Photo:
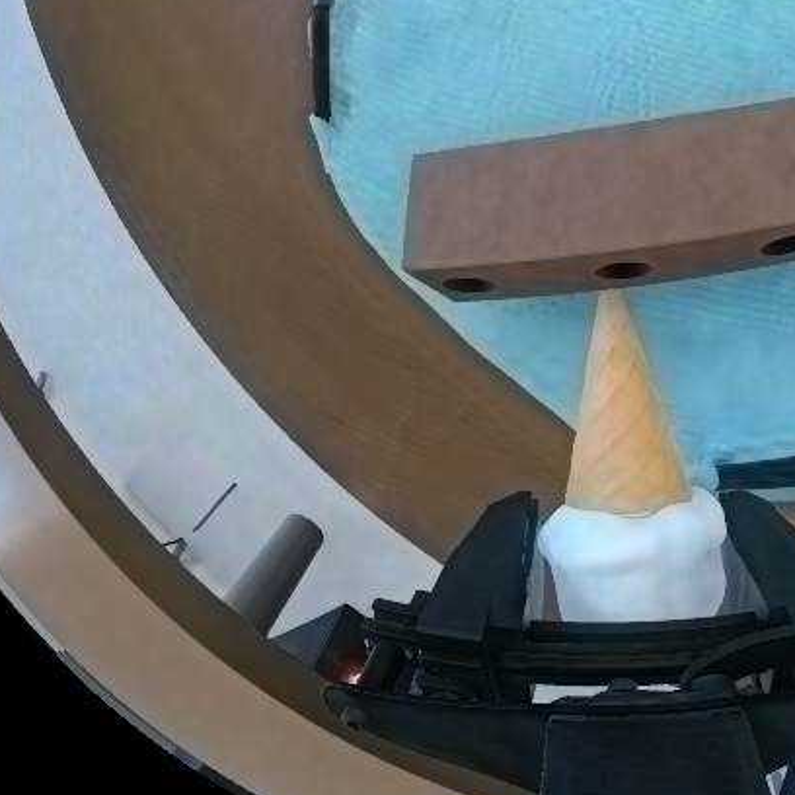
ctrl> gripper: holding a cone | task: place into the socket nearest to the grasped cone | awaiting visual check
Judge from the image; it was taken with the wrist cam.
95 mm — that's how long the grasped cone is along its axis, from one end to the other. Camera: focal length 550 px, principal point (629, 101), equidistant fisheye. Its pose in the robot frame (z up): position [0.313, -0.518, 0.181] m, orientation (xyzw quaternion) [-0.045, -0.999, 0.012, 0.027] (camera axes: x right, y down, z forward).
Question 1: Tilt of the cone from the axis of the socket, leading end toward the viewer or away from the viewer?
toward
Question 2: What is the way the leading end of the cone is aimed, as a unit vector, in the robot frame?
[-0.02, -0.85, -0.52]
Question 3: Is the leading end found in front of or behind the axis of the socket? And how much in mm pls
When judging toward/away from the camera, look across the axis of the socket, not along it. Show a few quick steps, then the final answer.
Leading end at (610, 289), socket at (623, 271)
Gap along the axis ≈ 4.0 mm
Pushed straight in, it lands at (608, 274)
Its miss has a component of 2.0 px away from the viewer
Scale that way ≈ 1.15 px/mm
Offset = 2.0 / 1.15 = 1.7 mm
Answer: 1.7 mm behind
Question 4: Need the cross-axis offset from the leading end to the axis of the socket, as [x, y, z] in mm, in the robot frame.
[-3.8, -0.9, 1.4]
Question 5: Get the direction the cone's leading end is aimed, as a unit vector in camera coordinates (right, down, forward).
[-0.09, -0.84, 0.54]
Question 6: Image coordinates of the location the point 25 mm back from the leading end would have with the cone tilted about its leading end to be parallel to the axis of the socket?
(618, 388)
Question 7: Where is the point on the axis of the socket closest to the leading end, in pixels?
(625, 286)
